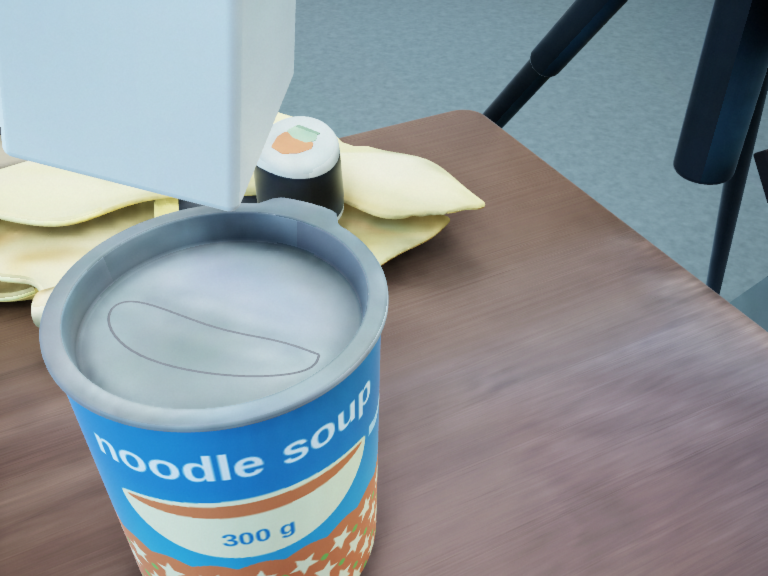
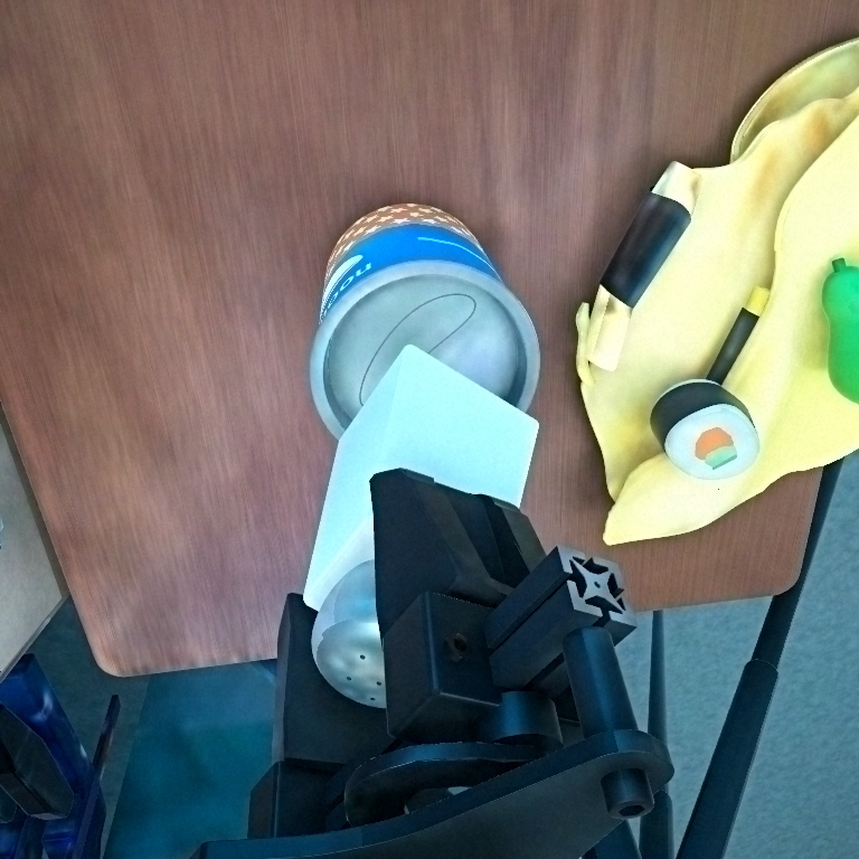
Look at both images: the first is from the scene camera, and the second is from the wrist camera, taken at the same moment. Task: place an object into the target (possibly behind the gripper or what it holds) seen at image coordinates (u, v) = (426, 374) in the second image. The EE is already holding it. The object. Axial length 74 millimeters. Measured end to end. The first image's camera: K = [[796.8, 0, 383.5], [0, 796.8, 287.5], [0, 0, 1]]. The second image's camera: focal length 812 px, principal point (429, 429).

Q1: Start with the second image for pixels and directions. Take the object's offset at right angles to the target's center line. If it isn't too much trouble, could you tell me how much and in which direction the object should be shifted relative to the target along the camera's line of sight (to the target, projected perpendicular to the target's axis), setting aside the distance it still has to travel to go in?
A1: 4 mm away from the camera

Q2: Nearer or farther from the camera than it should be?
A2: nearer

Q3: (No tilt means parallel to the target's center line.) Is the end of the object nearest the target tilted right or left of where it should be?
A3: right

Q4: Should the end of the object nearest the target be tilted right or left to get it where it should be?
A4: left

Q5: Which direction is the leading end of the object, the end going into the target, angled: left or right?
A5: right

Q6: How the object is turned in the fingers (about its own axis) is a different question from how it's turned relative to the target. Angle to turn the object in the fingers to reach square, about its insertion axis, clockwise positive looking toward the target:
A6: -2°

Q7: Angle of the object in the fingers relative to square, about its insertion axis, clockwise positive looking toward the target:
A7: +2°

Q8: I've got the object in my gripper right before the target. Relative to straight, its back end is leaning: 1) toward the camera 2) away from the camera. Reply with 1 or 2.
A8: 2

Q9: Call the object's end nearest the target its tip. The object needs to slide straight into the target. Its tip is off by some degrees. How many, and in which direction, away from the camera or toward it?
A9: 3 degrees, toward the camera.

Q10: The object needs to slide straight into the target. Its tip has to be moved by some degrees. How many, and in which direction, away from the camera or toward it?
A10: 3 degrees, away from the camera.

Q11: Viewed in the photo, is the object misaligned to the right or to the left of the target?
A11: Left

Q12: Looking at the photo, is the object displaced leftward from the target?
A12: Yes
